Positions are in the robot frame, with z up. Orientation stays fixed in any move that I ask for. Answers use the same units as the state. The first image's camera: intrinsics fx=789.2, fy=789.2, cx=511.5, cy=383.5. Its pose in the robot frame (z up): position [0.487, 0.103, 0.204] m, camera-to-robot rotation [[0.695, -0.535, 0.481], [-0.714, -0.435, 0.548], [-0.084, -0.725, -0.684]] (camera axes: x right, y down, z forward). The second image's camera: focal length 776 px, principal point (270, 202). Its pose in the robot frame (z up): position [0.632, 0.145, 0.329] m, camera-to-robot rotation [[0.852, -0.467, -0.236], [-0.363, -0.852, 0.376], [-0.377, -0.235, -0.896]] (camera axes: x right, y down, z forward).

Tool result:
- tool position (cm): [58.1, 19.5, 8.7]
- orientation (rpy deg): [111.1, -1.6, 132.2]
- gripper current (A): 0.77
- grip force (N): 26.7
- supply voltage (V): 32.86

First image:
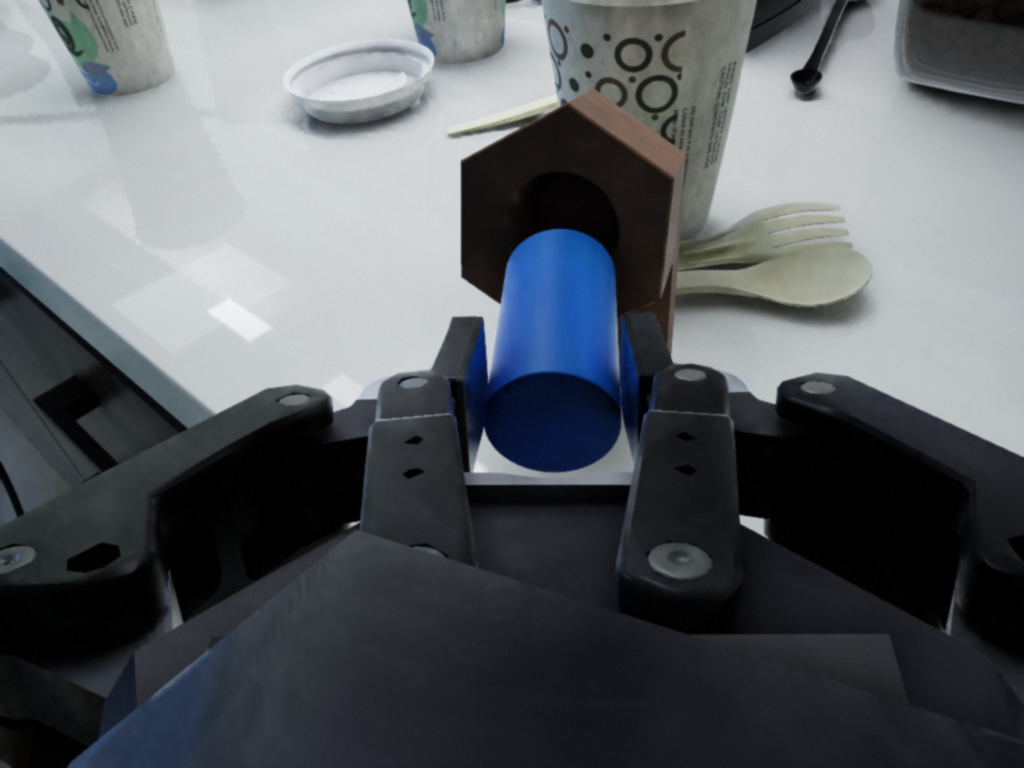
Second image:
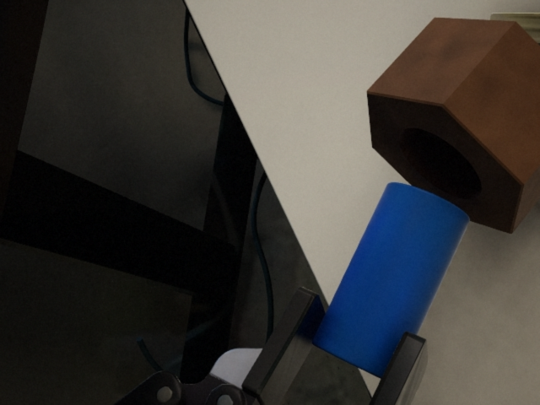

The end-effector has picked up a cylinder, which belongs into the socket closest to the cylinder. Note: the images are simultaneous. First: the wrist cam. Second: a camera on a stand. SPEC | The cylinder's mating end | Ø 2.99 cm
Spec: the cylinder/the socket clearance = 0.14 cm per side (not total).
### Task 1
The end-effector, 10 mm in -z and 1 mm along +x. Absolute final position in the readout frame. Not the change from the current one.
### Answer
[58.2, 19.5, 7.7]
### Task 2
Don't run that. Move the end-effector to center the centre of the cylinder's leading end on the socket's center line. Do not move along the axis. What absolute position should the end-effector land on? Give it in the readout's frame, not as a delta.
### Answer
[58.3, 19.8, 9.7]
